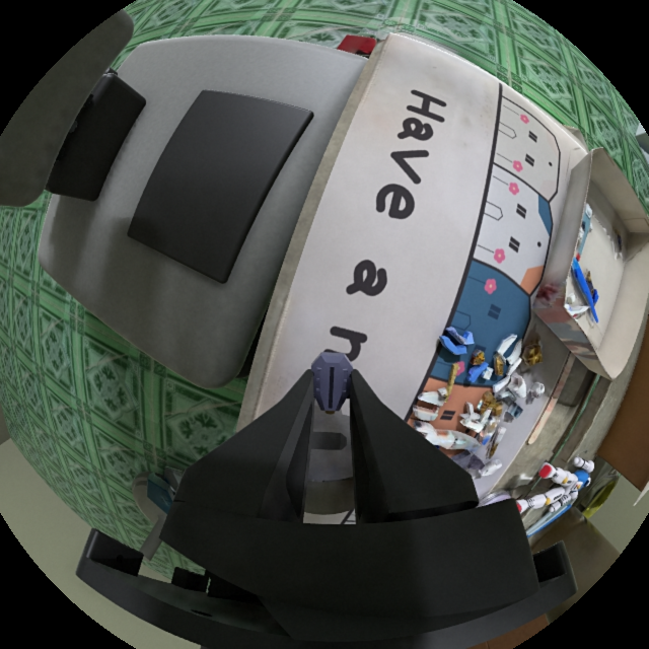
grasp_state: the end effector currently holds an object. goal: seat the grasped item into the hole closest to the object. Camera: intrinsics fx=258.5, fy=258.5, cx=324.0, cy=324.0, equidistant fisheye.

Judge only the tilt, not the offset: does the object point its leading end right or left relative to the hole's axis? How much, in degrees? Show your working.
Leading end at (330, 411)
20 mm back along its center line: (331, 372)
If it were straight, that would be at (331, 372)
The difference has a component of 0.0 px left
At about 2.29 px/mm, that's 0.0 / 2.29 = 0.0 mm
Its back end leans asin(0.0 / 20) = 0° that way
Answer: 0 degrees
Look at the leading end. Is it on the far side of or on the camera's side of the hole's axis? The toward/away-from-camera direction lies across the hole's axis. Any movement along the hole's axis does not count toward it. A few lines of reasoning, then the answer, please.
Leading end at (330, 411), hole at (324, 440)
Gap along the axis ≈ 19.0 mm
Pushed straight in, it lands at (328, 443)
Its miss has a component of 3.1 px towards the camera
Scale that way ≈ 1.16 px/mm
Offset = 3.1 / 1.16 = 2.7 mm
Answer: Camera's side
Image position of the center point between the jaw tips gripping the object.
(332, 379)
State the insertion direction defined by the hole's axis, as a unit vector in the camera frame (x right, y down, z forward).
[-0.03, 0.98, 0.19]
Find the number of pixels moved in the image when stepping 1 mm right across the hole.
2.0
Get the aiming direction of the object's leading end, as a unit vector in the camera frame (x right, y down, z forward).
[-0.03, 0.97, 0.22]
